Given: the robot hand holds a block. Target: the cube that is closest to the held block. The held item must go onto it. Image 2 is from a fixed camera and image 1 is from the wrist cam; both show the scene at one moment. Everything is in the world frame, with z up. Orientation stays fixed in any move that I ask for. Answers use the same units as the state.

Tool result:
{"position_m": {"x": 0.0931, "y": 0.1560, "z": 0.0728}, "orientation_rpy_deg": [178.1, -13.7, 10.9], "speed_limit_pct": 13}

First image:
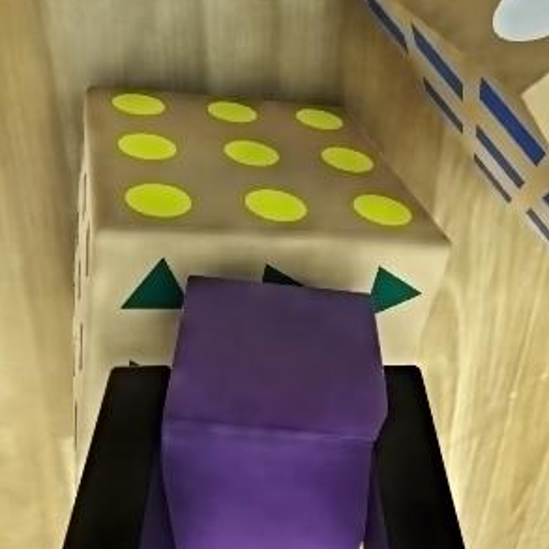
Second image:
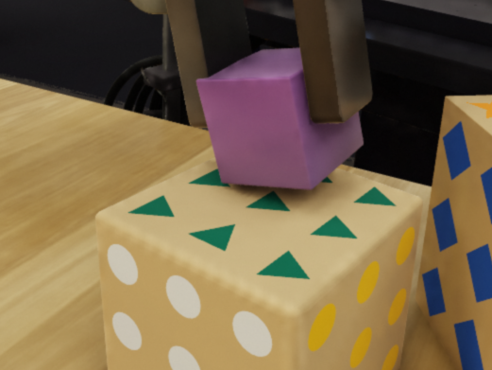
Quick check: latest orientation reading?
[178.1, -13.7, 10.9]
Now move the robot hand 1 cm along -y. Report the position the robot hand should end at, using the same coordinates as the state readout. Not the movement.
{"x": 0.0931, "y": 0.1460, "z": 0.0728}
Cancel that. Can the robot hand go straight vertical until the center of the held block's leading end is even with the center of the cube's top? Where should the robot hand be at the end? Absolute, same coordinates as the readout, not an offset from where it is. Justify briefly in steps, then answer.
Now at {"x": 0.0931, "y": 0.1560, "z": 0.0728}
Move by {"x": 0.0000, "y": 0.0000, "z": -0.0053}
x: 0.0931 + 0.0000 = 0.0931
y: 0.1560 + 0.0000 = 0.1560
z: 0.0728 - 0.0053 = 0.0675
Answer: {"x": 0.0931, "y": 0.1560, "z": 0.0675}
